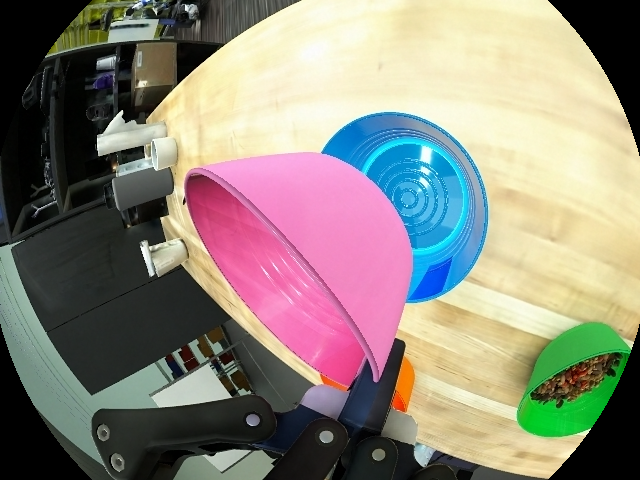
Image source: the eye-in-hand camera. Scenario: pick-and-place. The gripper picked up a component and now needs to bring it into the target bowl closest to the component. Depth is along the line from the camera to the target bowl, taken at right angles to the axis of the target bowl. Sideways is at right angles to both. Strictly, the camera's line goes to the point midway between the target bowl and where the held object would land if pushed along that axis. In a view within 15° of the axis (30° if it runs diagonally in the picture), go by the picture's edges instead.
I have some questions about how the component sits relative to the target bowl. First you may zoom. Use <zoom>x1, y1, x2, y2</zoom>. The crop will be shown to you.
<zoom>200, 20, 570, 390</zoom>
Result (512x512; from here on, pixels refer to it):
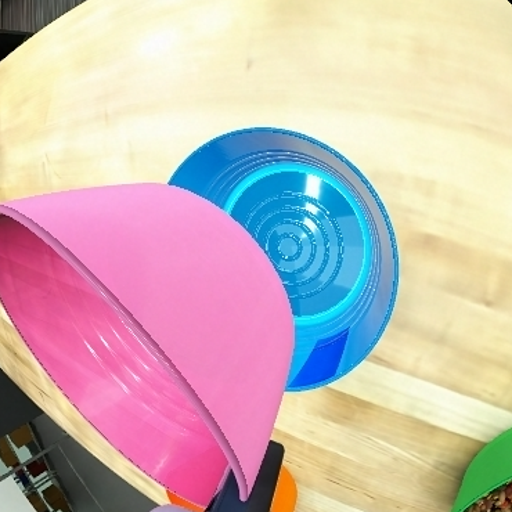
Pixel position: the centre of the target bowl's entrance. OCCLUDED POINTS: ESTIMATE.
[257, 269]
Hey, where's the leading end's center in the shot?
[181, 300]
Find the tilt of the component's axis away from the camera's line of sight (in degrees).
56°
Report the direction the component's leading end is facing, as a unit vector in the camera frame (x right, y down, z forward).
[0.65, -0.55, 0.52]
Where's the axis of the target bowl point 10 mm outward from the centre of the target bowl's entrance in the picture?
[247, 276]
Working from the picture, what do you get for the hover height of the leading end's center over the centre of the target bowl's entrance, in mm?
31.5 mm
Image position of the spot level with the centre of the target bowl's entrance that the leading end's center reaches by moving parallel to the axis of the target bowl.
[222, 277]
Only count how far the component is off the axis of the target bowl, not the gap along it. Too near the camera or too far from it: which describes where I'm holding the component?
Too far from it.
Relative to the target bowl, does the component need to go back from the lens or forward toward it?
Forward toward the lens, 18.1 mm.
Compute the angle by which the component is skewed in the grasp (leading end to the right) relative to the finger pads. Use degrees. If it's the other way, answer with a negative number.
14
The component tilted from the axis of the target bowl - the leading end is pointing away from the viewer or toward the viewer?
toward
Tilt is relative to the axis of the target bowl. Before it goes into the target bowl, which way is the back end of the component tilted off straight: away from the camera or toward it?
The back end is tilted 13° away from the camera.
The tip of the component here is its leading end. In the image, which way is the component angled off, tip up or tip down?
Tip up
